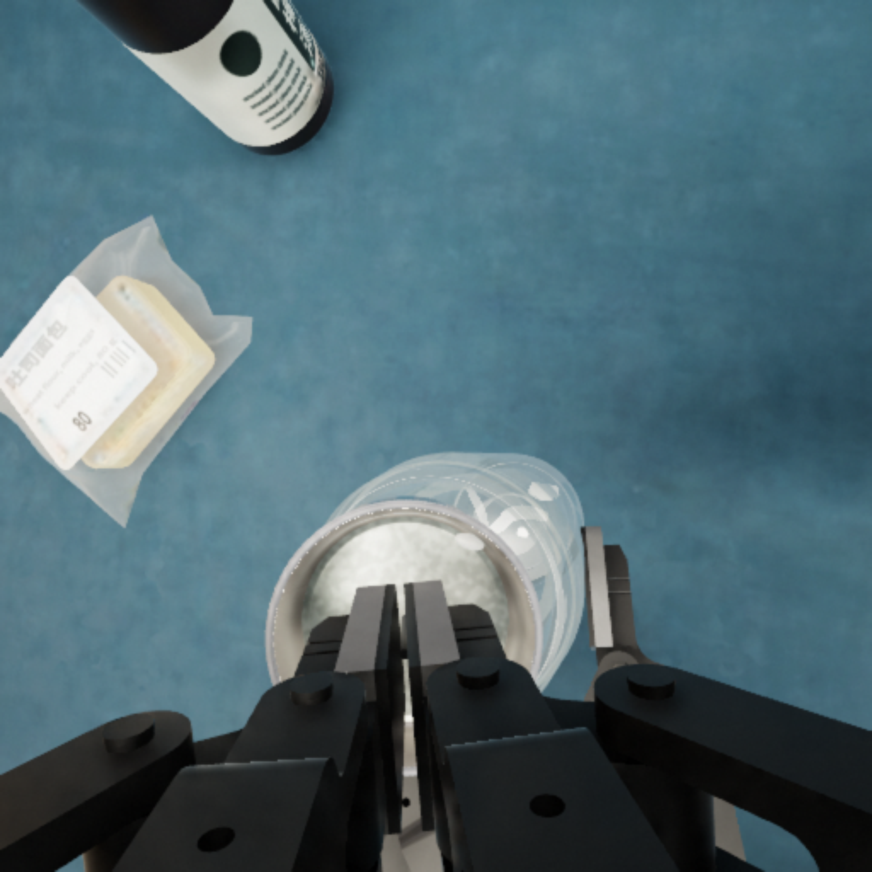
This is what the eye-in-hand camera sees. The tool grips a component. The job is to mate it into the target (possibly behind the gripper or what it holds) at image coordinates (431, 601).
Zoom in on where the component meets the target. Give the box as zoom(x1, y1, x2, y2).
zoom(150, 270, 690, 810)
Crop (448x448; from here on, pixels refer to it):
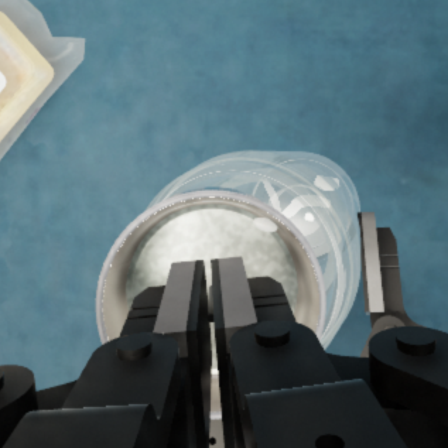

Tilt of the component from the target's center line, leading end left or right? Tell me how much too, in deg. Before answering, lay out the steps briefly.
Leading end at (212, 278)
30 mm back along its center line: (211, 318)
If it were straight, that would be at (175, 311)
The difference has a component of 34.6 px right
At about 4.69 px/mm, that's 34.6 / 4.69 = 7.4 mm
Its back end leans asin(7.4 / 30) = 14° that way, so its leading end points left
=> 14 degrees left

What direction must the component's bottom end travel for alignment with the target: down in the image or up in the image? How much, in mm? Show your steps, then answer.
Leading end at (212, 278), target at (233, 274)
Gap along the axis ≈ 8.2 mm
Pushed straight in, it lands at (220, 271)
Its miss has a component of 2.3 px up in the image
Scale that way ≈ 3.69 px/mm
Offset = 2.3 / 3.69 = 0.6 mm
=> 0.6 mm down

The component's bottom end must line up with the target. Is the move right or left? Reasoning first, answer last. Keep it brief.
Leading end at (212, 278), target at (233, 274)
Gap along the axis ≈ 8.2 mm
Pushed straight in, it lands at (220, 271)
Its miss has a component of 13.0 px left
Scale that way ≈ 3.58 px/mm
Offset = 13.0 / 3.58 = 3.6 mm
=> right

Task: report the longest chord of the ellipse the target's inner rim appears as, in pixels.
203

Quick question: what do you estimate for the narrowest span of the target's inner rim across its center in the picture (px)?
189

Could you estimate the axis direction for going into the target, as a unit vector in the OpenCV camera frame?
[0.21, 0.02, 0.98]

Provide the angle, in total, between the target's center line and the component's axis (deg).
14
